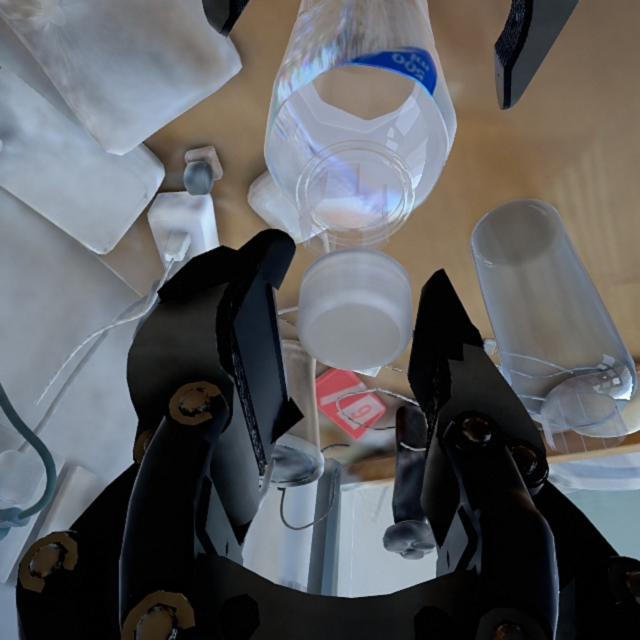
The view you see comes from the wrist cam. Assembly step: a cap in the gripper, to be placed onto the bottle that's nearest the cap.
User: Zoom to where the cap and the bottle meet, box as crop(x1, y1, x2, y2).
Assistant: crop(180, 80, 460, 360)
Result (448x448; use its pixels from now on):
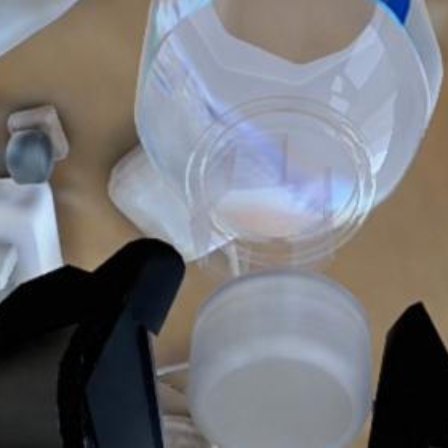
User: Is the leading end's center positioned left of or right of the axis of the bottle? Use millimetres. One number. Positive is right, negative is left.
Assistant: 3.8
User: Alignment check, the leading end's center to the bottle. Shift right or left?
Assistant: left
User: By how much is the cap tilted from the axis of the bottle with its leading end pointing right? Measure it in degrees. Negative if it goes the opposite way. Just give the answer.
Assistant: 0
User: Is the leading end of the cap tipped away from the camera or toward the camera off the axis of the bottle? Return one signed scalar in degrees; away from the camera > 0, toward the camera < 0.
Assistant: 1
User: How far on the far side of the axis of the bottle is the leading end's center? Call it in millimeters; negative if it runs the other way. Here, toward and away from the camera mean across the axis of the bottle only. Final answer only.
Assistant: 14.4
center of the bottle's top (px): [262, 242]
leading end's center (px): [280, 336]
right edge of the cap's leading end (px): [369, 340]
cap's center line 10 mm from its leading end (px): [279, 378]
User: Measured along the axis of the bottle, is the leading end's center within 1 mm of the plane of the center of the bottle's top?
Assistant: no
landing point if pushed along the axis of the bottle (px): [281, 309]
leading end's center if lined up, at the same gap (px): [260, 268]
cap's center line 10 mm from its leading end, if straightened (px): [279, 378]
